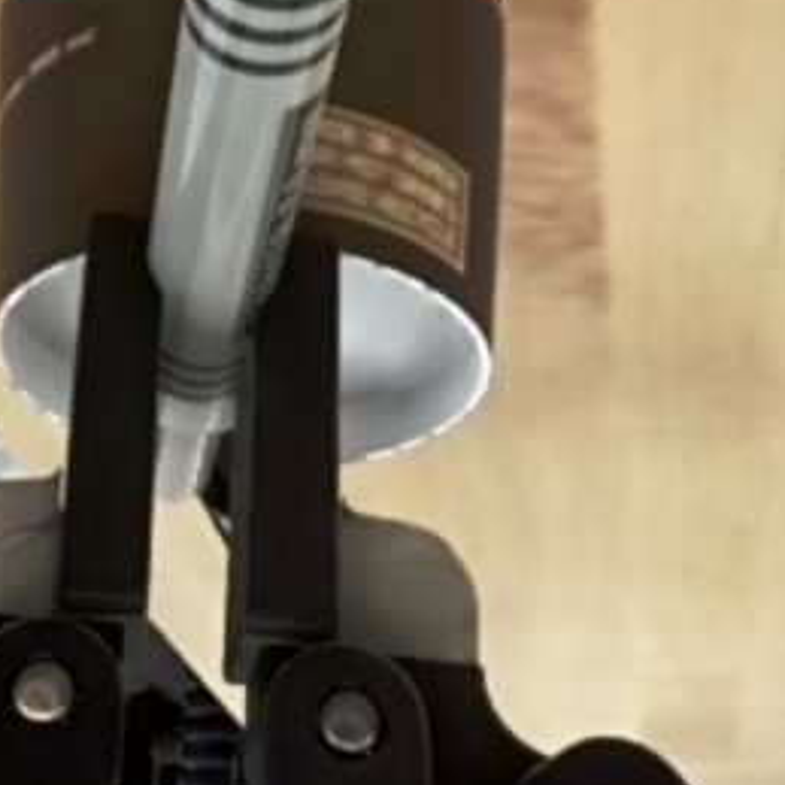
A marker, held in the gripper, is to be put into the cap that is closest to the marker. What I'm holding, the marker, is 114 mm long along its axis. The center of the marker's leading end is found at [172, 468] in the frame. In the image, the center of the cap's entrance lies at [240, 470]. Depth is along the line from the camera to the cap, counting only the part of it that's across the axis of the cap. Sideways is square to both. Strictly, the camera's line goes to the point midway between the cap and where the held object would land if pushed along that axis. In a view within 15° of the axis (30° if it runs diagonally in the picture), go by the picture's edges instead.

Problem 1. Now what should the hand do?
Swing the marker's back end 14° to the left and 11° away from the viewer, pivoting on its leading end. Move the marker 7 mm to the right. Then slide it straight in.
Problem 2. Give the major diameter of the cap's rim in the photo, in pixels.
80 px
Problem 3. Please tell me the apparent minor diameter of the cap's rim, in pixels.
73 px
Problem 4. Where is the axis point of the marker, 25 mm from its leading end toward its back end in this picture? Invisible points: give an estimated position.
[188, 386]
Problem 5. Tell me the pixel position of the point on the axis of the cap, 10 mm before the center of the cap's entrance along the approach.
[223, 437]
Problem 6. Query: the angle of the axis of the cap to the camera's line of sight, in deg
27°
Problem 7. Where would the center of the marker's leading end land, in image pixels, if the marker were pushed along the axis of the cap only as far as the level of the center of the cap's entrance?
[190, 499]
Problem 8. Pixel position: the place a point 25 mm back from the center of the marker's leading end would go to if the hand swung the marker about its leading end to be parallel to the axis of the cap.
[118, 374]
